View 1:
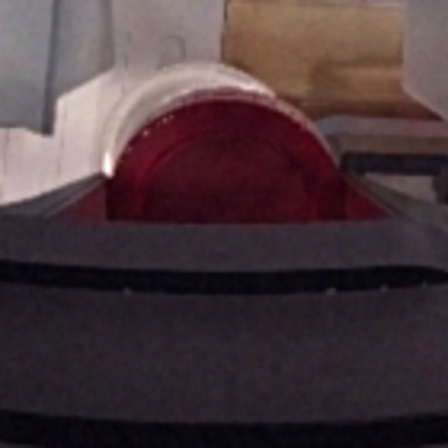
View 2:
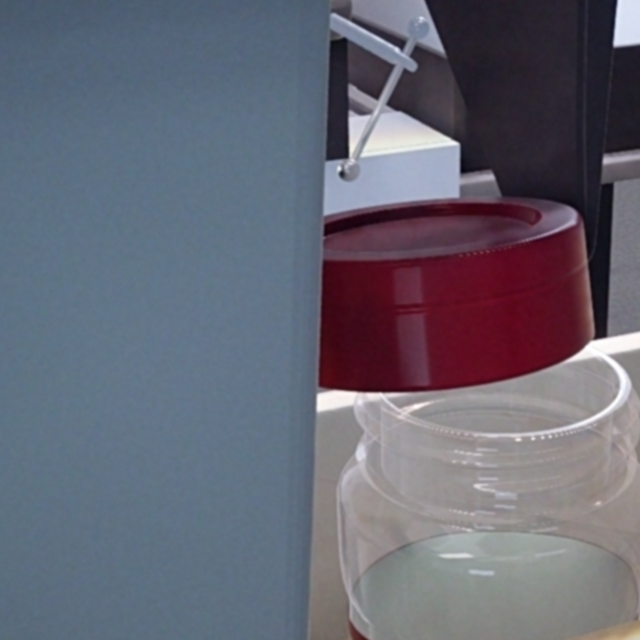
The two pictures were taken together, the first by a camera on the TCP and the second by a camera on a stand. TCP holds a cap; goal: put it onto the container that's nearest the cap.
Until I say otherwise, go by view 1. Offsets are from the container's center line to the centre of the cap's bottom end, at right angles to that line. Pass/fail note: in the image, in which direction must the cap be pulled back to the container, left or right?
Left

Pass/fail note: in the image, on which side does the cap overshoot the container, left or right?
Right

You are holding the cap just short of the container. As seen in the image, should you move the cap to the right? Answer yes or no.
No

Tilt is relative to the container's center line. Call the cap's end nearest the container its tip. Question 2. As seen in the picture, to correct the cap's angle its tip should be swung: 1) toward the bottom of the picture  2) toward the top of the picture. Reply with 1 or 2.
1

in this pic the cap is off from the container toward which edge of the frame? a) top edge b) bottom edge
b
